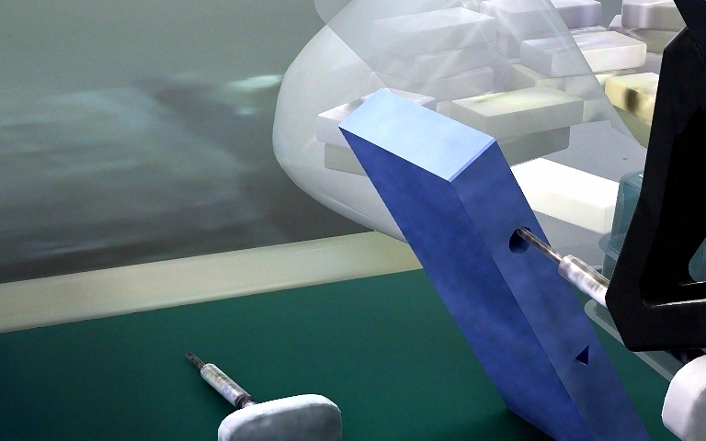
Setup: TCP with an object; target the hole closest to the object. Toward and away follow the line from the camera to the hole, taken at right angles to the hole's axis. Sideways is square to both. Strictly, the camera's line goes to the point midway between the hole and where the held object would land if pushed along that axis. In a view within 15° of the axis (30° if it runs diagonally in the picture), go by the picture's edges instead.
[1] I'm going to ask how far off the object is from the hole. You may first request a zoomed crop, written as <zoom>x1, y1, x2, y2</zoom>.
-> <zoom>440, 150, 590, 300</zoom>
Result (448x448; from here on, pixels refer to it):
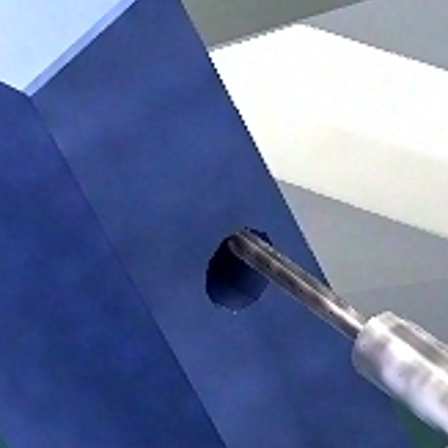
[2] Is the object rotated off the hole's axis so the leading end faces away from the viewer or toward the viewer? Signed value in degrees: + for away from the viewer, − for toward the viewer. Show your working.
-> If it were straight, the object would be seen about 45° from end-on
It's seen about 49° from end-on
Its back end leans 49 - 45 = 4° away from the viewer, so its leading end points toward the viewer
=> -4
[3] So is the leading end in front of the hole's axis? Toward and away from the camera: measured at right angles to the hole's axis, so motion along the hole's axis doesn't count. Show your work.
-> Leading end at [236, 238], hole at [240, 270]
Gap along the axis ≈ 3.2 mm
Pushed straight in, it lands at [212, 226]
Its miss has a component of 45.3 px toward the viewer
Scale that way ≈ 8.36 px/mm
Offset = 45.3 / 8.36 = 5.4 mm
=> Yes
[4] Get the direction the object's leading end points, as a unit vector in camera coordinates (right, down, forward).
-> [-0.52, -0.44, 0.73]
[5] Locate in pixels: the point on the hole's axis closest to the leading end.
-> [264, 282]
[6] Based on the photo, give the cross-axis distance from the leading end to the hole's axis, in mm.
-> 5.9
